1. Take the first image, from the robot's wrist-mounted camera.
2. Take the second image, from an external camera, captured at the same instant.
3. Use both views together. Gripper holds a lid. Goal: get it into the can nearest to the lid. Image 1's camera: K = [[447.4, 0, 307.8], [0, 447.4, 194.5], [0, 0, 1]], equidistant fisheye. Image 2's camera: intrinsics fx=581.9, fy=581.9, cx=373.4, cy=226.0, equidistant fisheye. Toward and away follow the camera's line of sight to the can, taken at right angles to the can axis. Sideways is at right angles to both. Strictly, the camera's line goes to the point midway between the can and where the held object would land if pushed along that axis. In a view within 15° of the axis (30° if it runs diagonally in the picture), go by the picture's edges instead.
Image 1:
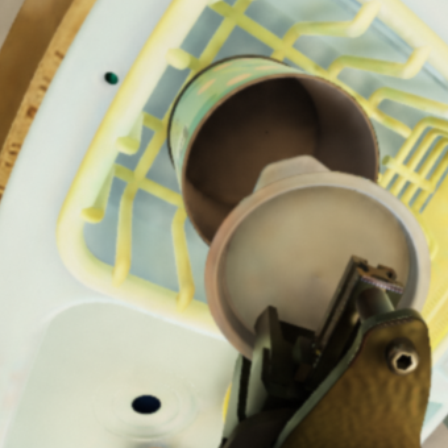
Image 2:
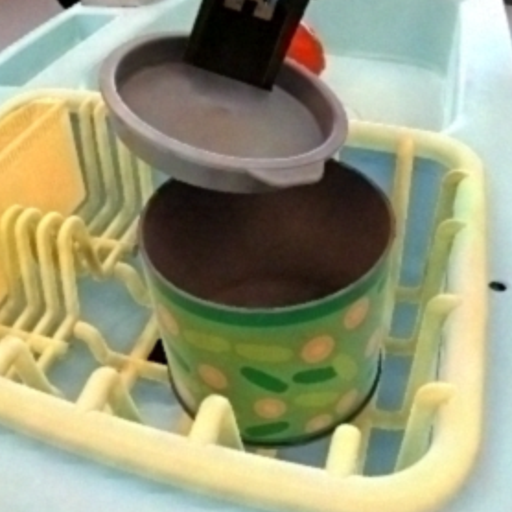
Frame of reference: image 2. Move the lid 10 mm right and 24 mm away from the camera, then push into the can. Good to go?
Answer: No. That move goes the wrong way. Tilt the lid's rear end 17° left and 4° away from the camera, pivoting on its leading end. Shift the lid 10 mm right and 24 mm toward the camera. Then push it straight in.
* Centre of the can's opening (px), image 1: [286, 177]
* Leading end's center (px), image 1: [317, 271]
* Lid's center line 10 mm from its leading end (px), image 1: [320, 286]
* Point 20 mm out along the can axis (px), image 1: [309, 202]
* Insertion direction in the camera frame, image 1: [-0.34, -0.36, 0.87]
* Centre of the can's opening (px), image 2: [265, 216]
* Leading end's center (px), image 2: [218, 120]
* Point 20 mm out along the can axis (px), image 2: [262, 146]
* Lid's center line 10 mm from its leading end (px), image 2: [227, 88]
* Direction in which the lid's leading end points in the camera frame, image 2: [-0.37, 0.72, 0.58]
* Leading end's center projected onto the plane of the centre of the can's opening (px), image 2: [221, 166]
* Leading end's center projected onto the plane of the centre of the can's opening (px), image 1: [301, 249]
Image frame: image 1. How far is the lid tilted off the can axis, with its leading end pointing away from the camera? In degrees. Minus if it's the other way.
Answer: 15
